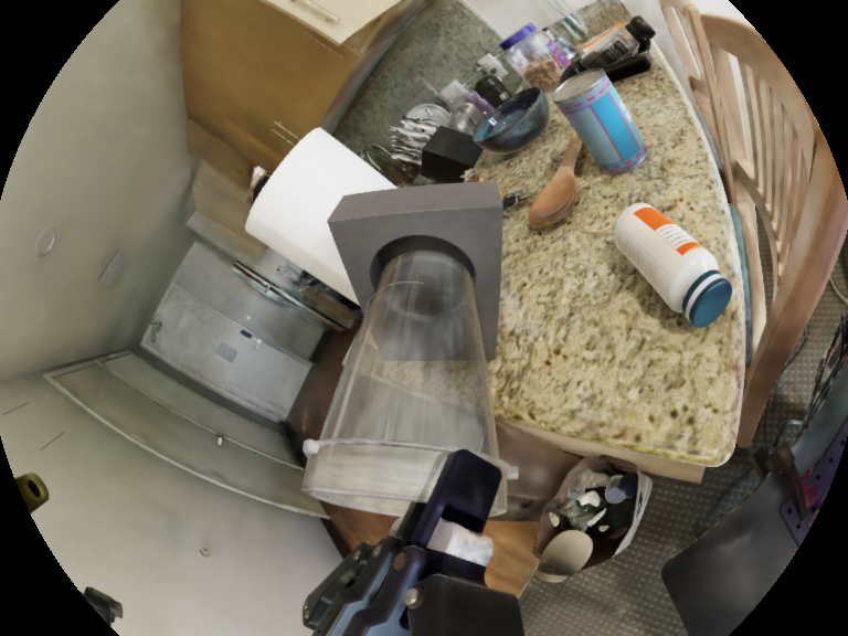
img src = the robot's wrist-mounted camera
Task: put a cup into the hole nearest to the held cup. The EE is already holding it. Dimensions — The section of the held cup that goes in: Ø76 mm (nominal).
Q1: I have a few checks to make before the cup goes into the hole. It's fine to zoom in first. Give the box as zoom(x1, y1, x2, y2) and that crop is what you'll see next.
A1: zoom(180, 150, 600, 570)
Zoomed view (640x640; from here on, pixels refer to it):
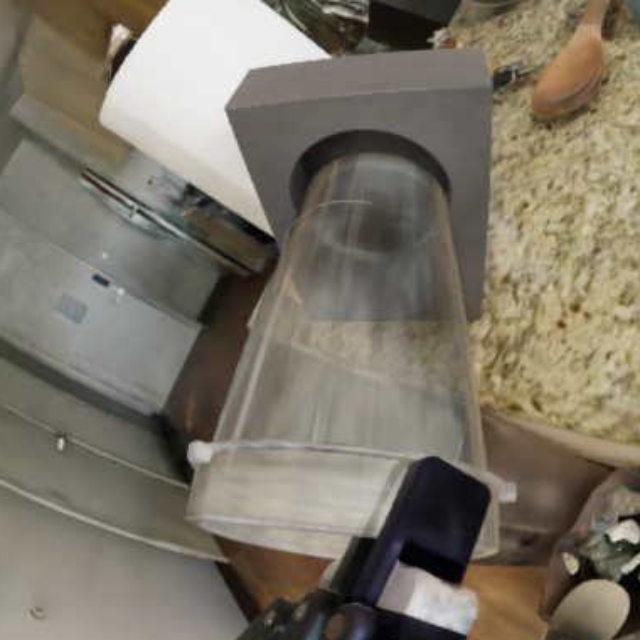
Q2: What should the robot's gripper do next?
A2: Shift the cup 3.5 mm to the left and 3.6 mm toward the viewer. Then slide it straight in.
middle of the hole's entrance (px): (369, 198)
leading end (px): (375, 207)
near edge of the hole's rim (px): (378, 130)
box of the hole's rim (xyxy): [289, 129, 451, 252]
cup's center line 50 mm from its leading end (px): (367, 285)
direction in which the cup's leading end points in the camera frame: [0.07, -0.75, 0.66]
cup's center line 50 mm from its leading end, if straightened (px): (366, 285)
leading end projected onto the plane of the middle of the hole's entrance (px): (375, 204)
